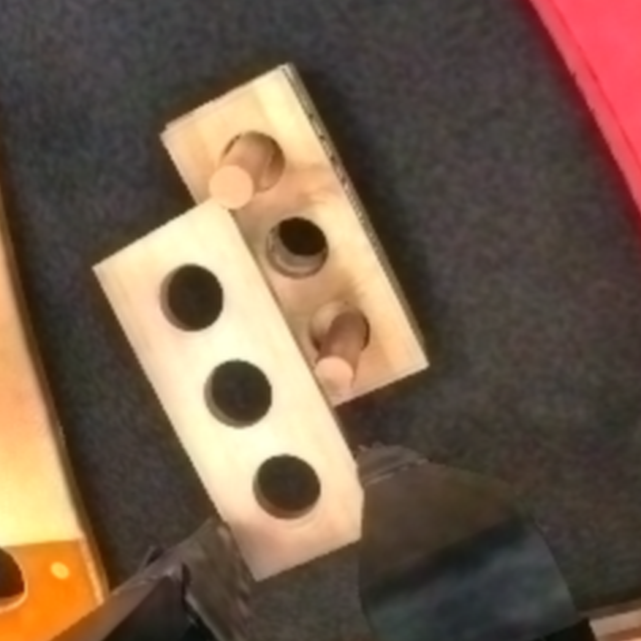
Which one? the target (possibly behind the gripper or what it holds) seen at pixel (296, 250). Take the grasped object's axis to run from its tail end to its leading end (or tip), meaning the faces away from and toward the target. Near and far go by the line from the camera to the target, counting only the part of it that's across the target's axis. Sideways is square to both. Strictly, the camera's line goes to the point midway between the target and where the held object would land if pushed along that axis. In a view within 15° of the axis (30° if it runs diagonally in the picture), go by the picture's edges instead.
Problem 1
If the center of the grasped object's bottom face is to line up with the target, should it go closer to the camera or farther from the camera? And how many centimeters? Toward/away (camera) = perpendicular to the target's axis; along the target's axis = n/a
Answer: closer, 2.36 cm
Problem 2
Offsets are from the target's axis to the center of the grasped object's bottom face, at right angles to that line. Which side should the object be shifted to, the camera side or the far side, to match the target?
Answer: The camera side, 23.6 mm.
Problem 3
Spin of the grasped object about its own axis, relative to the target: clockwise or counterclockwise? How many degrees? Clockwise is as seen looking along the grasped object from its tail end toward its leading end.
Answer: counterclockwise, 2°
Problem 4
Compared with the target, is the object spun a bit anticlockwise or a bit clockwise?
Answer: anticlockwise
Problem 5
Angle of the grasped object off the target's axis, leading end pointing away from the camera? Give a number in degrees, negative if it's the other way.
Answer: 10
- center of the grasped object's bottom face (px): (244, 391)
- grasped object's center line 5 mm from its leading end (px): (238, 396)
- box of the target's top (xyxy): [156, 65, 430, 417]
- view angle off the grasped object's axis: 17°
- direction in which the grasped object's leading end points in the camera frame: [0.18, -0.19, 0.97]
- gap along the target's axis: 2.14 cm
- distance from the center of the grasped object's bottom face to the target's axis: 2.38 cm
